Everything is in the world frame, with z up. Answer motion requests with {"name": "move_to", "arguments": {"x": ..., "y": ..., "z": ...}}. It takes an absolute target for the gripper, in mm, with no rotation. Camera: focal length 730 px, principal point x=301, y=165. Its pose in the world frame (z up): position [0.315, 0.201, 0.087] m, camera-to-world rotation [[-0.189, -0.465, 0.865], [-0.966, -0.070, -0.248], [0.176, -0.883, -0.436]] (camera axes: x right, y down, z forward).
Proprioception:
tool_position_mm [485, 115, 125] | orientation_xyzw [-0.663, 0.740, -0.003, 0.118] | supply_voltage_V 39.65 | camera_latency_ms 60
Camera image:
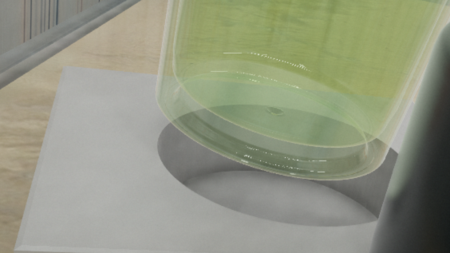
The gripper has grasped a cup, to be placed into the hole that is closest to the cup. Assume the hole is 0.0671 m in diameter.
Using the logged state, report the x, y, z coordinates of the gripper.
[485, 115, 125]
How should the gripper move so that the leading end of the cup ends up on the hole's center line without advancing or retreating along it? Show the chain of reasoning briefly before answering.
Now at [485, 115, 125]
Move by [-5, -5, 0]
x: 485 - 5 = 480
y: 115 - 5 = 110
z: 125 + 0 = 125
Answer: {"name": "move_to", "arguments": {"x": 480, "y": 110, "z": 125}}
